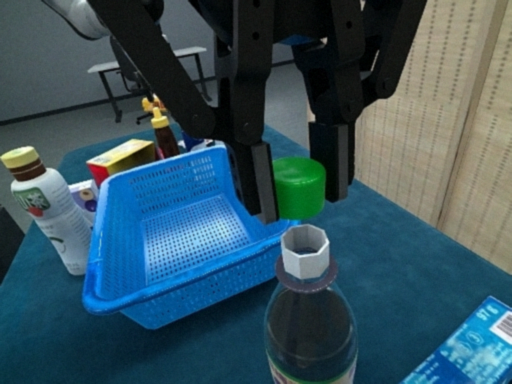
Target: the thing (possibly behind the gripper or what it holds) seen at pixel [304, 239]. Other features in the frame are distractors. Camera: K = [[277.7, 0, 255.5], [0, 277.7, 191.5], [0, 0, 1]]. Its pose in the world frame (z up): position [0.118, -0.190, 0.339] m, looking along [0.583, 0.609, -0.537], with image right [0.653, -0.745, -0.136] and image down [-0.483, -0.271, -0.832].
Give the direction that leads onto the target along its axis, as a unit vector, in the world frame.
[0.00, 0.00, -1.00]

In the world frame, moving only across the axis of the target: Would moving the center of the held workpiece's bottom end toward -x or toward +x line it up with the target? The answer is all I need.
-x

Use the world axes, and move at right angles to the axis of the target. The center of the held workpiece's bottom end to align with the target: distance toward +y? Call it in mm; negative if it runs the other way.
-8.7

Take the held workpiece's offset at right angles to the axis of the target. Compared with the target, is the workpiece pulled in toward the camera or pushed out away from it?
Pushed out

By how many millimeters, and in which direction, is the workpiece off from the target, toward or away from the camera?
9.1 mm away from the camera

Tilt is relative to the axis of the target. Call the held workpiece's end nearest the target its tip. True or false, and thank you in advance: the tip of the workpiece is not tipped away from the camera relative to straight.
True

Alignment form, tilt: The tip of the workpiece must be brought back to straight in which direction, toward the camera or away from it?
The tip must be brought back 2.4° away from the camera.

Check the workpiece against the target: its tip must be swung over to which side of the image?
Right

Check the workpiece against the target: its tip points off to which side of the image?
Left
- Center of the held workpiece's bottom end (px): [293, 202]
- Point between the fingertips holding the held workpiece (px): [296, 193]
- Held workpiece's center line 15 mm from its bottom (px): [293, 176]
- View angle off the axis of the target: 46.9 degrees
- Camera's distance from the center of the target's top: 14.7 cm
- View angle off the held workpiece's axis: 57.0 degrees
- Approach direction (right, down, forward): [0.14, 0.83, 0.54]
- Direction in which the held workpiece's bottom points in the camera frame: [0.08, 0.86, 0.51]
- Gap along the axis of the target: 17.5 mm
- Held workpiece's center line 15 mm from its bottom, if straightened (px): [291, 176]
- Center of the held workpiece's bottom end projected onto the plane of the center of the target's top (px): [295, 228]
